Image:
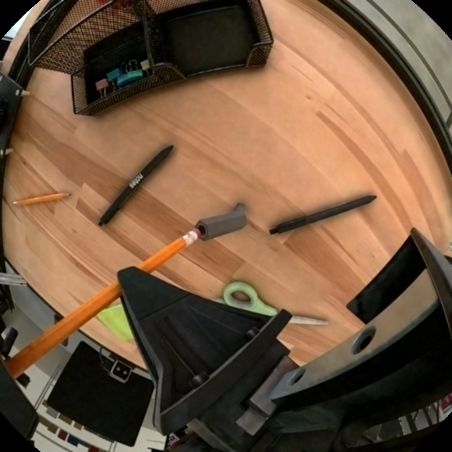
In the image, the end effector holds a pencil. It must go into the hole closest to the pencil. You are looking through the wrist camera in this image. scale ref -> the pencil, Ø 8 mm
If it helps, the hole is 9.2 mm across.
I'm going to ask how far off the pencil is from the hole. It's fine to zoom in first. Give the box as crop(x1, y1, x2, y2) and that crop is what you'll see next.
crop(130, 170, 230, 270)
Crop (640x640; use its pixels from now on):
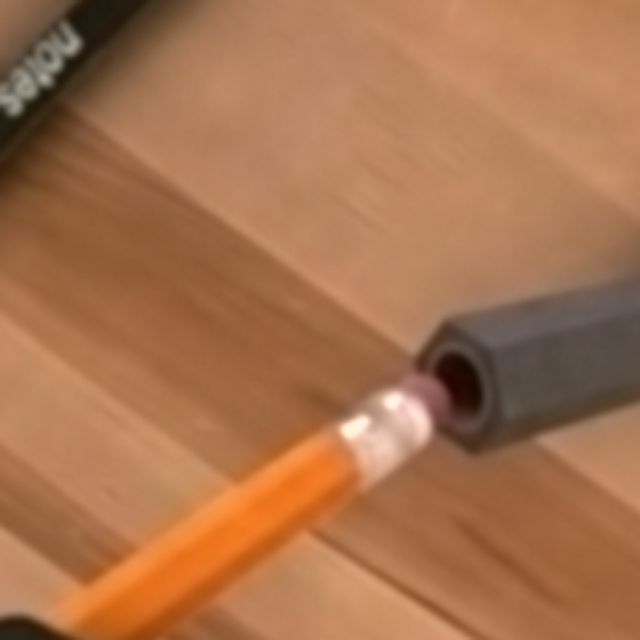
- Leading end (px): (429, 399)
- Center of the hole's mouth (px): (457, 388)
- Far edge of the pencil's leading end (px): (409, 405)
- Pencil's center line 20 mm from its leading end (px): (322, 473)
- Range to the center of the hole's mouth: 15.3 cm
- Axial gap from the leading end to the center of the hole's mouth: 5 mm
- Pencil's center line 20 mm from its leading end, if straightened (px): (288, 438)
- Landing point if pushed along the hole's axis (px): (459, 391)
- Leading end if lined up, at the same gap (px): (427, 396)
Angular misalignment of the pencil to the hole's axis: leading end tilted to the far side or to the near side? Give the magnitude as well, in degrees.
10° to the far side
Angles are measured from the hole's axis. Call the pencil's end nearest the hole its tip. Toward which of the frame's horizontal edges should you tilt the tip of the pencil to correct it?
Toward the bottom edge
